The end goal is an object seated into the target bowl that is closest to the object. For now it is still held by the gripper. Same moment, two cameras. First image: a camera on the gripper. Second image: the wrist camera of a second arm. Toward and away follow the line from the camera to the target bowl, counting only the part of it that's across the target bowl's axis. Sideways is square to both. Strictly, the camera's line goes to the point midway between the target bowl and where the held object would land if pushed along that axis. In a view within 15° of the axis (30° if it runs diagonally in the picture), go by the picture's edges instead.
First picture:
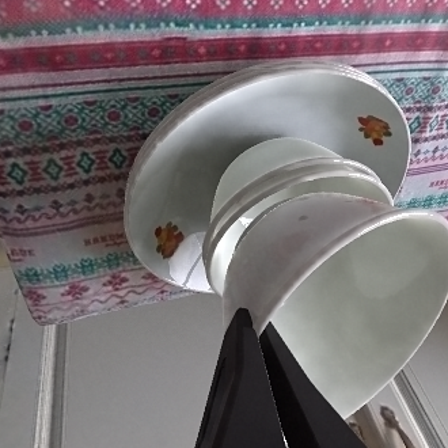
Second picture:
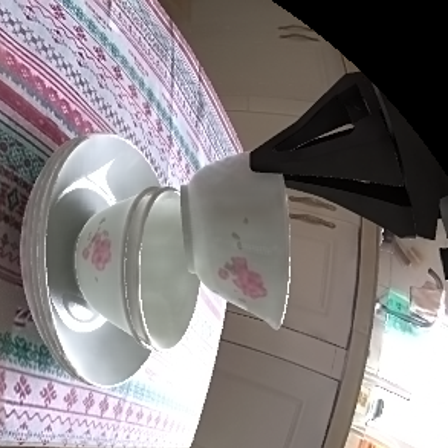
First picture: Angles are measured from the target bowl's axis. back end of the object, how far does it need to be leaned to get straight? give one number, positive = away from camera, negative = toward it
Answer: +5°

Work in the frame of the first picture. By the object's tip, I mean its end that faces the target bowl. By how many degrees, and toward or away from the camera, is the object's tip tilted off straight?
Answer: 5 degrees, away from the camera.

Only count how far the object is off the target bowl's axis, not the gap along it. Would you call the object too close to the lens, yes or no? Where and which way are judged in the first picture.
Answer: Yes

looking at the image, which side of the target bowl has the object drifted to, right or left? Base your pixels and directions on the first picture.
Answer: left

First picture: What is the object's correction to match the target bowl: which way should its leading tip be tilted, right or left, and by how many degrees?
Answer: Right, 15 degrees

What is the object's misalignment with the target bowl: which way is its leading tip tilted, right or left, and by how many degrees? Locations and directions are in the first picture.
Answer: Left, 15 degrees
